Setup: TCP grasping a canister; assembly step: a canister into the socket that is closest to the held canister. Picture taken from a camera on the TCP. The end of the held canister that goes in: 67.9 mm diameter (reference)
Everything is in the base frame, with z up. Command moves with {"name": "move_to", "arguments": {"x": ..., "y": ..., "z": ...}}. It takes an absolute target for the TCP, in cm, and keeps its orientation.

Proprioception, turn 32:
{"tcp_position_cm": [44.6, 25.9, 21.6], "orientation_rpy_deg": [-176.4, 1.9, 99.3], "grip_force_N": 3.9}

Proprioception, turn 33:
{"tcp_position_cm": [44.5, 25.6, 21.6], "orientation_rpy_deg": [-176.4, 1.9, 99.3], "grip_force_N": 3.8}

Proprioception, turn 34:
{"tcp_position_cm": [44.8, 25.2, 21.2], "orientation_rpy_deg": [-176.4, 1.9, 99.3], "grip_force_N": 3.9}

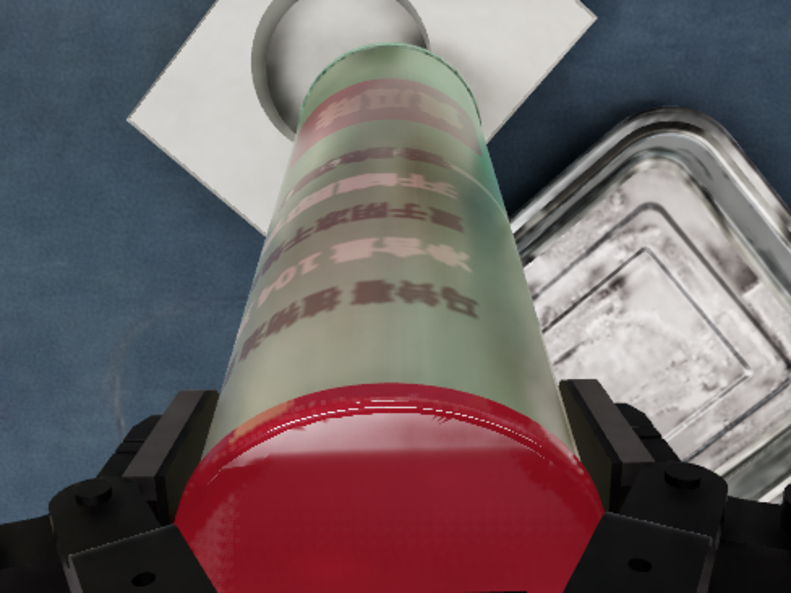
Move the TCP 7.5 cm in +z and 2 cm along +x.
{"name": "move_to", "arguments": {"x": 46.8, "y": 25.2, "z": 28.7}}
